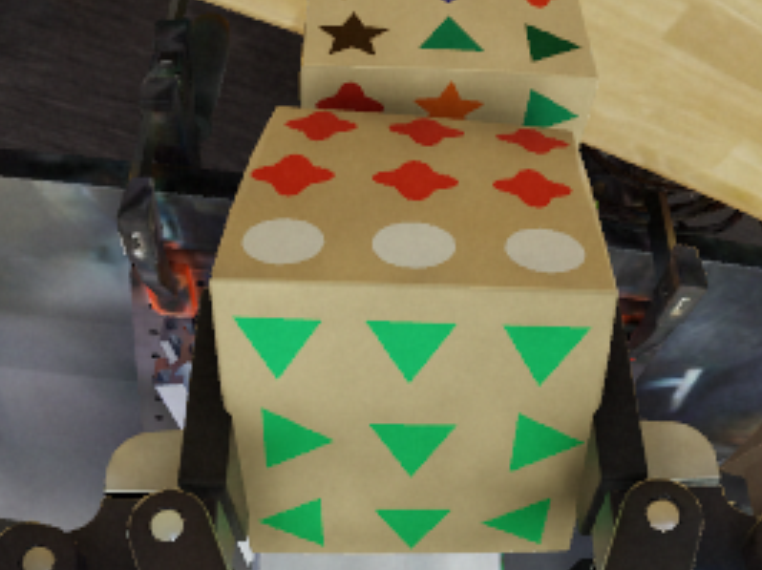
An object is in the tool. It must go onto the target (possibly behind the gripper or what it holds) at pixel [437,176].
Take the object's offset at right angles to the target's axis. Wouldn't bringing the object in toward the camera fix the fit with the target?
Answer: Yes
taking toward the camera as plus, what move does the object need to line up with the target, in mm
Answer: +3.3 mm
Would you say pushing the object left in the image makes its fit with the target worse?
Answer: Yes
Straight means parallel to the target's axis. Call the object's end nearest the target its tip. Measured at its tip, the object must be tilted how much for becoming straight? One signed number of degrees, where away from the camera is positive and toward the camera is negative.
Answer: -19°
